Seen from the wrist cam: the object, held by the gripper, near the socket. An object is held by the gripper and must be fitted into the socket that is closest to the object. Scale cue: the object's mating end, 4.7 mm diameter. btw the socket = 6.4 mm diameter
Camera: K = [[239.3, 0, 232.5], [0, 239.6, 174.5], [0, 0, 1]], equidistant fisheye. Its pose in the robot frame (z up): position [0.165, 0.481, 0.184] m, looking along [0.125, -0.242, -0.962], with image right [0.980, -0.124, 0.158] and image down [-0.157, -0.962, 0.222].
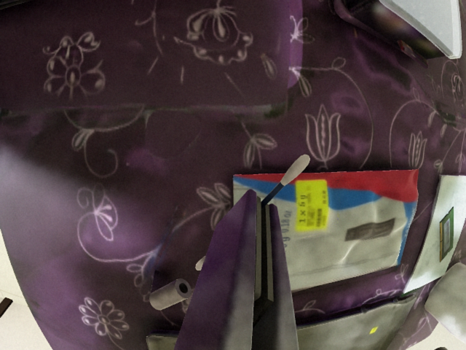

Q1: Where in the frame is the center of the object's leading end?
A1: (197, 268)

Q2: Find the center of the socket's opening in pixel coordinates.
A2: (183, 288)

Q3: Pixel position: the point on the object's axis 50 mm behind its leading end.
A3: (257, 209)

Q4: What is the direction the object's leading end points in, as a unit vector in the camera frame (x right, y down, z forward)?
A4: [-0.58, 0.70, 0.41]

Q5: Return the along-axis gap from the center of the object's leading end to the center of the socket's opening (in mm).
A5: 14.8 mm

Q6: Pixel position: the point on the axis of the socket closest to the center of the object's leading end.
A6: (201, 278)

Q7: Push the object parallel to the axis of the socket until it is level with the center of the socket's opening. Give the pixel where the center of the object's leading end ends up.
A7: (179, 278)

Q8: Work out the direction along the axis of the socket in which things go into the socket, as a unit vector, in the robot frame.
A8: [-0.80, -0.54, -0.28]

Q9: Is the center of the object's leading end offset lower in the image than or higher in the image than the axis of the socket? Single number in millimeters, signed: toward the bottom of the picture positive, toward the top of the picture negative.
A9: -5.9

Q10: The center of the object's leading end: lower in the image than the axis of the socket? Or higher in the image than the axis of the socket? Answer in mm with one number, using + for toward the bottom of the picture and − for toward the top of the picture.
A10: -5.9

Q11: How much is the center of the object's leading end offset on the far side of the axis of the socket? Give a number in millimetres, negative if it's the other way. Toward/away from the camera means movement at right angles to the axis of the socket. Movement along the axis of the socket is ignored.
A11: 0.8

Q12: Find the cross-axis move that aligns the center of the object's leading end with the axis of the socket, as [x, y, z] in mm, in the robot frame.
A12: [1.6, -4.3, 3.7]

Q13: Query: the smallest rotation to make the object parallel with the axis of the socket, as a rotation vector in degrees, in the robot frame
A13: [1, 5, -13]

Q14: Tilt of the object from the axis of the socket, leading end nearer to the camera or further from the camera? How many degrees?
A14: Further, 11°

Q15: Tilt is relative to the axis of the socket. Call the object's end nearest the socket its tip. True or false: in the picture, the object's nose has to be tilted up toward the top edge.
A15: True

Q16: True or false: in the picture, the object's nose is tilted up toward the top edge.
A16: False
